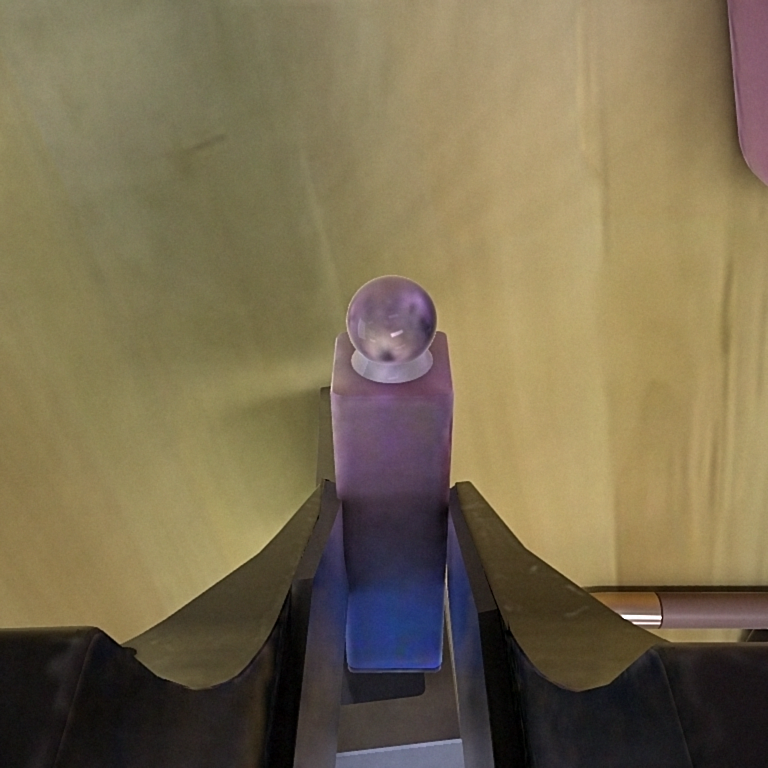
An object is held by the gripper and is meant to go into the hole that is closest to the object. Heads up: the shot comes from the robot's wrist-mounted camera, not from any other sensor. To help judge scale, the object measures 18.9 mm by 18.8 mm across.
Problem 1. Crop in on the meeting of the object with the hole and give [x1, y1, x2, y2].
[160, 318, 610, 768]
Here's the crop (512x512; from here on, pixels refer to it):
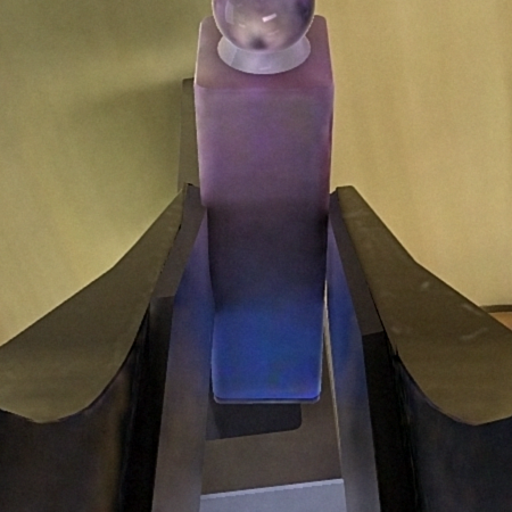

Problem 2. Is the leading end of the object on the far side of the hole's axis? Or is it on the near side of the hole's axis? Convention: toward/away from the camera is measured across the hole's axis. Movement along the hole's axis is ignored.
Near side

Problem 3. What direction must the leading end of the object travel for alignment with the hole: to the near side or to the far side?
Far side

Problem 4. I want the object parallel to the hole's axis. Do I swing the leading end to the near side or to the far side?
Near side

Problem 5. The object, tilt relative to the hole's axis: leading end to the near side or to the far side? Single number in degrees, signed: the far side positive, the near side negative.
2

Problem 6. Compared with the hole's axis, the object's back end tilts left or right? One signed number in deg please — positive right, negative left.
7

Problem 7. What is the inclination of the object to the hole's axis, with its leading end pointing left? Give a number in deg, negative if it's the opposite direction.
7

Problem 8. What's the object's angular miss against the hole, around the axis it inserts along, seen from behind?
2 degrees clockwise

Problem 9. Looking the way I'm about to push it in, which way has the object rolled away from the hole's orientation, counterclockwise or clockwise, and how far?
Clockwise, 2°.

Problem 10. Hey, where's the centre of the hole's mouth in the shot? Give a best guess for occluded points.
(247, 390)

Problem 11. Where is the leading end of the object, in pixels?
(266, 360)

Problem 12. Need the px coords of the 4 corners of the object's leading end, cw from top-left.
(217, 320), (314, 319), (319, 404), (213, 404)

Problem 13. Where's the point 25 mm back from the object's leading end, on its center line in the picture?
(265, 264)

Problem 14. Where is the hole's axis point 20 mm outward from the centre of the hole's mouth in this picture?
(231, 320)

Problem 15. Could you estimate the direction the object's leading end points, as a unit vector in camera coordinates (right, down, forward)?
[0.01, 0.82, 0.58]

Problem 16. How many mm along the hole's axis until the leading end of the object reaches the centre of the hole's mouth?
9.5 mm

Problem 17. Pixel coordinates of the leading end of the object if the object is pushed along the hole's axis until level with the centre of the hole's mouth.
(273, 392)

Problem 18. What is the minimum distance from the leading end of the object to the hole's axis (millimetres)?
5.0 mm
